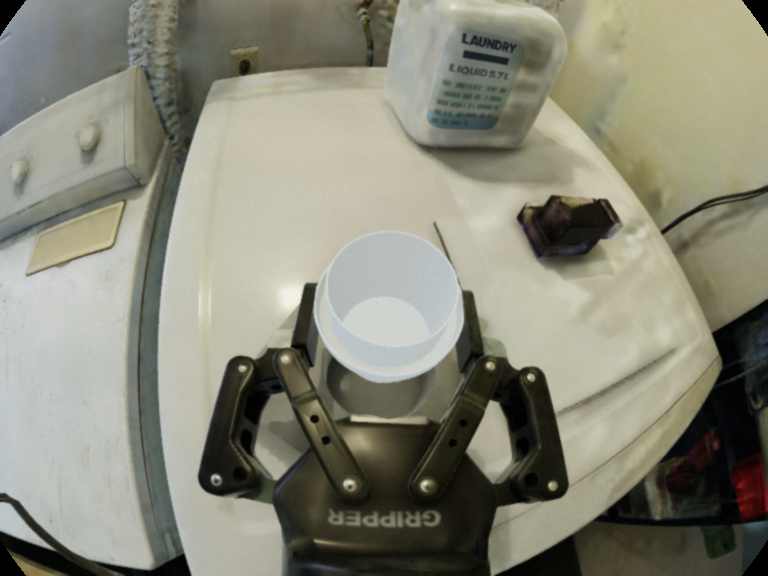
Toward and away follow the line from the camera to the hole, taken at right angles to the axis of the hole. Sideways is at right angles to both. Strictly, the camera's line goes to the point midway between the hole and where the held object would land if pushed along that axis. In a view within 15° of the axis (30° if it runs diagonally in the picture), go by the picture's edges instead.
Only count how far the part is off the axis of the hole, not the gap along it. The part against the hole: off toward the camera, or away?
away

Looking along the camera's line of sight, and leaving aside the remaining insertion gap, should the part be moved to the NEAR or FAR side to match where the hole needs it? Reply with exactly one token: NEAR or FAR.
NEAR

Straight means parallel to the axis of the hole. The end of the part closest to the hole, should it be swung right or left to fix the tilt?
It should be swung left.

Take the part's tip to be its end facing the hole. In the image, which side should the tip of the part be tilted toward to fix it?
Left
